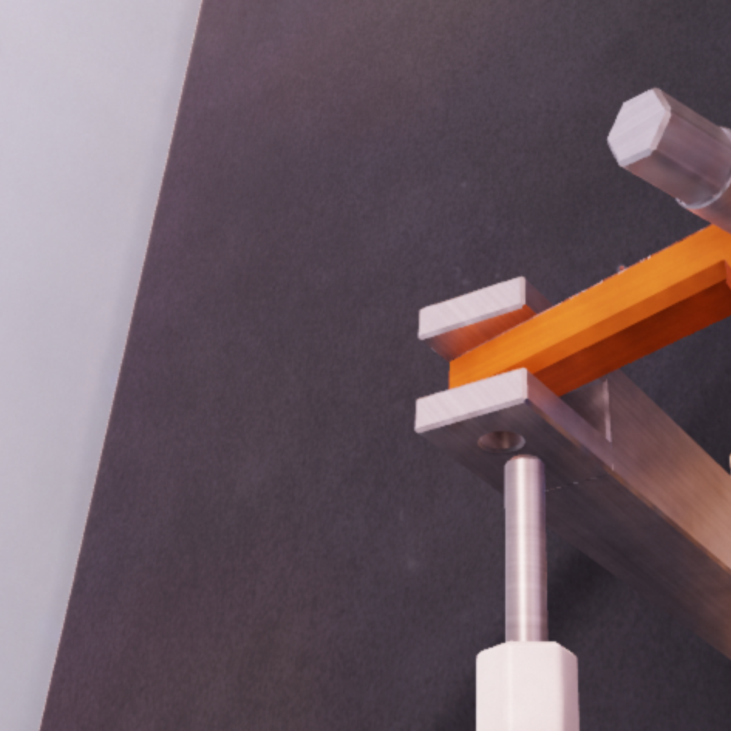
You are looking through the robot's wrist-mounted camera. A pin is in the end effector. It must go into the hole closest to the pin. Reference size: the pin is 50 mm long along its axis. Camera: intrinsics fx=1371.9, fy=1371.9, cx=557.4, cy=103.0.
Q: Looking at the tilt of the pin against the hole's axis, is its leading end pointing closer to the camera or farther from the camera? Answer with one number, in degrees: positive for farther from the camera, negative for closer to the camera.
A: -4.5
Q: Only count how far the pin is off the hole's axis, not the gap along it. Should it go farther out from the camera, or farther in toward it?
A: Farther out from the camera, 4.2 mm.
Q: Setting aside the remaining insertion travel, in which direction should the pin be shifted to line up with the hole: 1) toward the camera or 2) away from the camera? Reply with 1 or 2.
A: 2
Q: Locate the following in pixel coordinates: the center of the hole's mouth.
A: (501, 441)
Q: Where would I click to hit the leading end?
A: (524, 459)
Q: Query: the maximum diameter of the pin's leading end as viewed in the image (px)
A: 39 px
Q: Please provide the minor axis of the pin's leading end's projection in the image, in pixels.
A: 14 px
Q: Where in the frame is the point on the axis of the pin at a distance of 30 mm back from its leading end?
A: (527, 666)
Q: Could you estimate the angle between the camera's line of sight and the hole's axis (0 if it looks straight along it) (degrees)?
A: 63.9 deg
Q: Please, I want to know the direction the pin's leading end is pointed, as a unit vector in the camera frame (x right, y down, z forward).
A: [-0.03, -0.82, 0.58]
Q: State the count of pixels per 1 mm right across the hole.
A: 6.4
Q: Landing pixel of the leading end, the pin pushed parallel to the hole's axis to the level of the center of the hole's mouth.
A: (524, 428)
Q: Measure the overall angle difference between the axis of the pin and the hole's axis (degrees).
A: 4.5 deg
